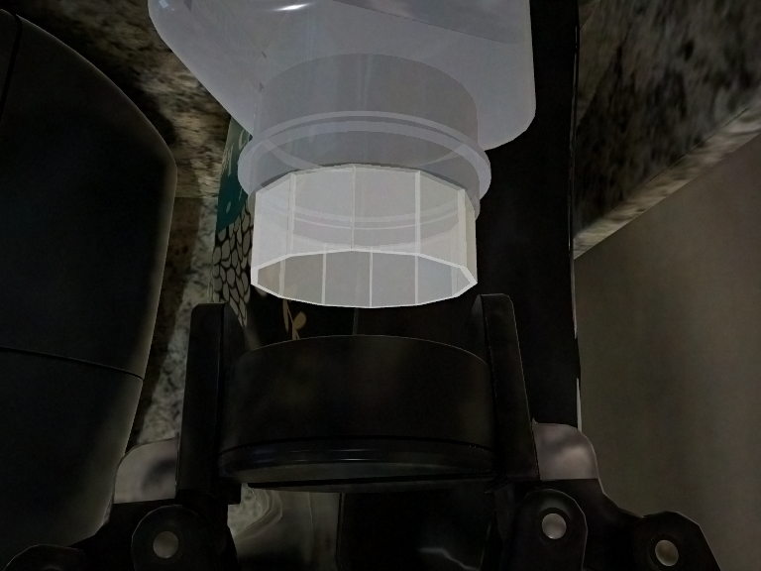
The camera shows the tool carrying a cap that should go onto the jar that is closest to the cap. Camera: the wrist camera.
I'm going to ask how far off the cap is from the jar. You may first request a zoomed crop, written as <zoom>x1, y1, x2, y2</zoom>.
<zoom>160, 121, 610, 571</zoom>
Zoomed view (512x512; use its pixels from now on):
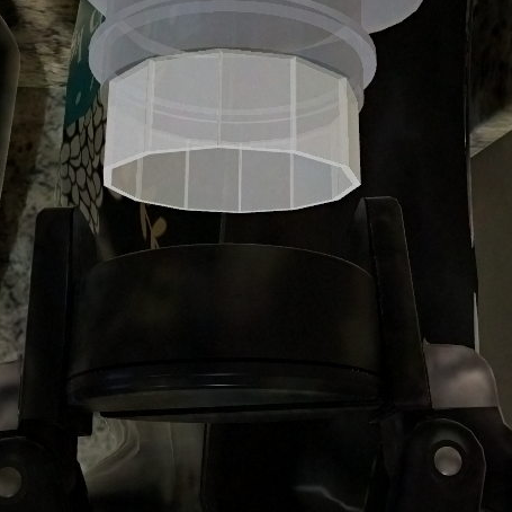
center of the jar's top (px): (231, 185)
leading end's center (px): (226, 290)
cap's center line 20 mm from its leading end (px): (226, 406)
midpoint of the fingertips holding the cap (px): (221, 205)
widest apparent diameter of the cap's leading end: 299 px
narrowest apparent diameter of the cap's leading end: 82 px
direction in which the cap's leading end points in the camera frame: [-0.01, -0.91, 0.41]
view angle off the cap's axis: 74.6°
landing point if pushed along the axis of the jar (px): (228, 189)
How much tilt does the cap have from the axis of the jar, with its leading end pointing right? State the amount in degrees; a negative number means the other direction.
-0.9
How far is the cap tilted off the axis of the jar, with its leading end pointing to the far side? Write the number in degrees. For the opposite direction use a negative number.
9.6
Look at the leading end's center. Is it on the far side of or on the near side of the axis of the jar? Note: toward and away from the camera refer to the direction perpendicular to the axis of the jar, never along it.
far side
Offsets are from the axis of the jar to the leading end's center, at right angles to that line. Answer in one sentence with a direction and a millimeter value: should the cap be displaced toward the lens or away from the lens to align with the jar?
It should be displaced 3.1 mm toward the lens.
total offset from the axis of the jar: 0.32 cm
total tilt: 9.7°
